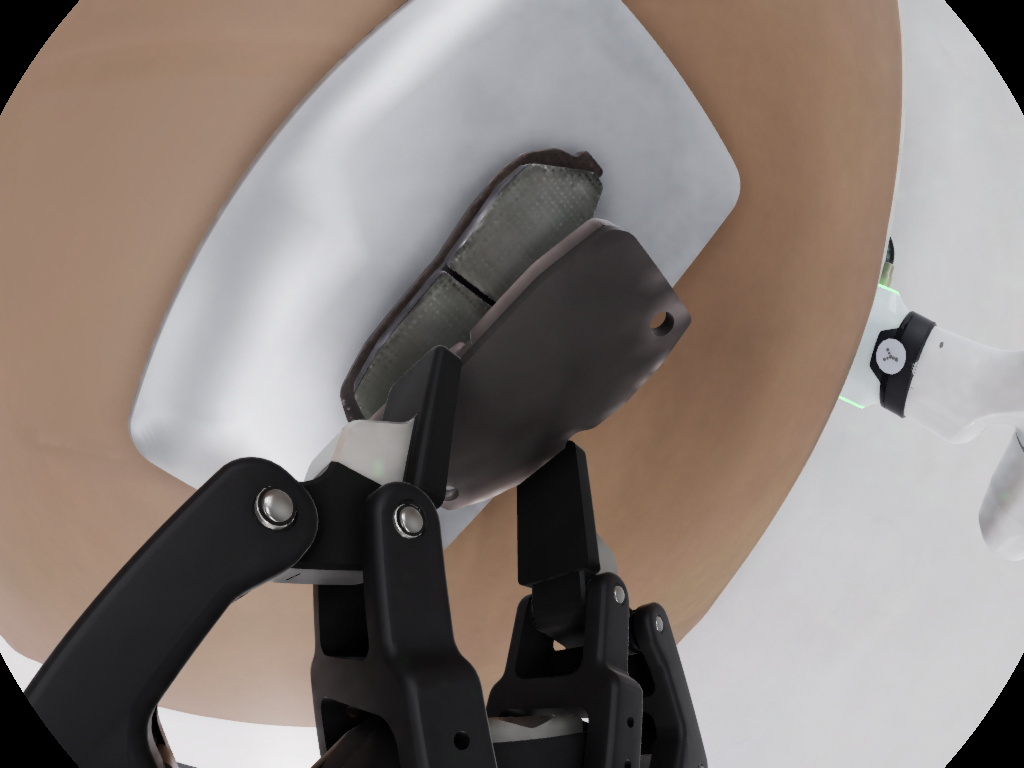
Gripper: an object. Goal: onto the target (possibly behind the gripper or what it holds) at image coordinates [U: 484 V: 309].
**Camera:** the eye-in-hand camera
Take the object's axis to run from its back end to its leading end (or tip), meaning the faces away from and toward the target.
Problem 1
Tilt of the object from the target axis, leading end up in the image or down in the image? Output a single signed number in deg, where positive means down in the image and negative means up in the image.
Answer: -8
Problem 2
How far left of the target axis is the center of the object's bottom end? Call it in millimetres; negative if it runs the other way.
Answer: -0.2
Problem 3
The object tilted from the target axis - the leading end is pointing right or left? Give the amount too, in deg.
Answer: 11 degrees right
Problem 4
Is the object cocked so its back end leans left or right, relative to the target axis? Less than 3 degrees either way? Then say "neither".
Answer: left
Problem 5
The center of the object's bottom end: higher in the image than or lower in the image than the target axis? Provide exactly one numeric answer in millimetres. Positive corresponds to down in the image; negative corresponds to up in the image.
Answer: 9.8
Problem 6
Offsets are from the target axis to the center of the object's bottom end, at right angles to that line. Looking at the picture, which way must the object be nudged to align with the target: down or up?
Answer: Up
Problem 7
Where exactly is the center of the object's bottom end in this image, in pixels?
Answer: (497, 356)
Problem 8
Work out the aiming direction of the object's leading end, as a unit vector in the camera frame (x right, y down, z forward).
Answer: [-0.15, -0.55, 0.82]
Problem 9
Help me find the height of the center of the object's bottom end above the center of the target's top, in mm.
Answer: 11.5
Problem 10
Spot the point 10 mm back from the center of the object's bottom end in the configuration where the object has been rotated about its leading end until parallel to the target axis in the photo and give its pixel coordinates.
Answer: (511, 371)
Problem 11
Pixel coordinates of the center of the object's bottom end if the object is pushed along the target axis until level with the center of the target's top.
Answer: (485, 342)
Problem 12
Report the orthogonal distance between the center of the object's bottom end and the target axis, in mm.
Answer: 9.8
